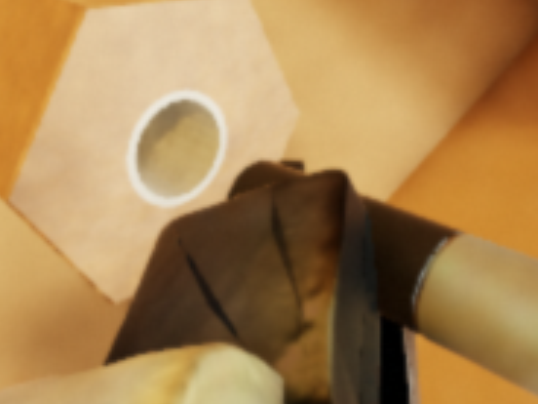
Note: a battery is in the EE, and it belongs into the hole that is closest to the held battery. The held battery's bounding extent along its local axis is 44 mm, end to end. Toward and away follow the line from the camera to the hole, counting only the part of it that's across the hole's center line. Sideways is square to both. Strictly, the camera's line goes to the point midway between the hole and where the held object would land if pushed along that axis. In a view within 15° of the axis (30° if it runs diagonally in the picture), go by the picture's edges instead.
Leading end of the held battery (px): (254, 200)
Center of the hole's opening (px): (180, 149)
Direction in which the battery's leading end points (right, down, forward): [-0.71, -0.26, 0.66]
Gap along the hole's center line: 23.5 mm
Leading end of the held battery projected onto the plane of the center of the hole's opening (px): (149, 141)
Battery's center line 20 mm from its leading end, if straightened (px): (385, 273)

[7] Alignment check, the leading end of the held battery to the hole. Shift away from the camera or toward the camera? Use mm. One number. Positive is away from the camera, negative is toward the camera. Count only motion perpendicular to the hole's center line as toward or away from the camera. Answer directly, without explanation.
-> 5.8

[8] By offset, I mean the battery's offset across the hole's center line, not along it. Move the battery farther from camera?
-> Yes

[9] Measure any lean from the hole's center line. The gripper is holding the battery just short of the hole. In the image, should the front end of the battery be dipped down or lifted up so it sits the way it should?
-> up

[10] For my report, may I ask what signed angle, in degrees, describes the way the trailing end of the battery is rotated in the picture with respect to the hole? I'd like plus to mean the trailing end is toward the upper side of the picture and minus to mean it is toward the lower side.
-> +4°
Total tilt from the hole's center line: 4 deg
